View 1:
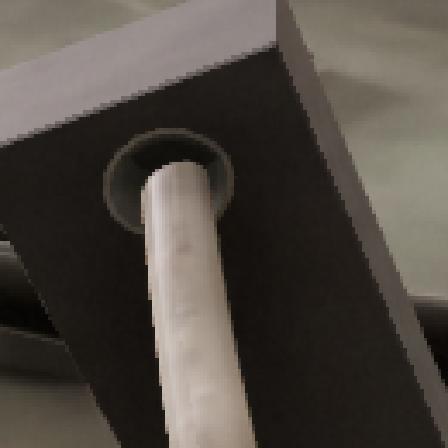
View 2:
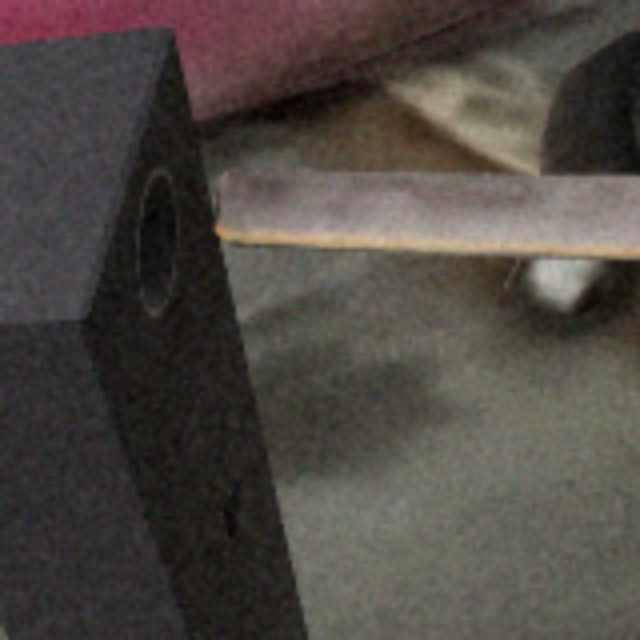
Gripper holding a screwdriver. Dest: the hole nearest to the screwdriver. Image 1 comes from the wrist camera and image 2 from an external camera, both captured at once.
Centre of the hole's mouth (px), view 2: (158, 242)
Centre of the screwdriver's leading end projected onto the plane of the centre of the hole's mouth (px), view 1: (176, 160)
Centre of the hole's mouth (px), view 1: (169, 185)
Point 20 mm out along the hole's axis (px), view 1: (156, 314)
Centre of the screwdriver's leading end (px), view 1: (174, 182)
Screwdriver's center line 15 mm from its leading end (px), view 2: (459, 215)
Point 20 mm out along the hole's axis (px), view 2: (479, 226)

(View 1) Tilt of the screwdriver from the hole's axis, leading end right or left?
Left

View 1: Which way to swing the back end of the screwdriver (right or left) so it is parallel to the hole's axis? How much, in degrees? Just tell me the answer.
Left, 8°

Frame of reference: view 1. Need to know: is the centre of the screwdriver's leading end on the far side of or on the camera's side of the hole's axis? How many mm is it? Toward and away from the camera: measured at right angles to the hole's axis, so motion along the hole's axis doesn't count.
Camera's side, 2 mm
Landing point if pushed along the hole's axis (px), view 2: (157, 209)
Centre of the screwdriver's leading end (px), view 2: (214, 206)
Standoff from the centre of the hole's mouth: 4 mm
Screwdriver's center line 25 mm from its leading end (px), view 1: (209, 403)

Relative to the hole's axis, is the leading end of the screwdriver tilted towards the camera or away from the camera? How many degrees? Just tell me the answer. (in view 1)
Towards, 8°

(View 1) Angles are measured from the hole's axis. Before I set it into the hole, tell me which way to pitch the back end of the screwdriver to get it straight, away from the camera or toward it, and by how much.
Toward the camera by 8°
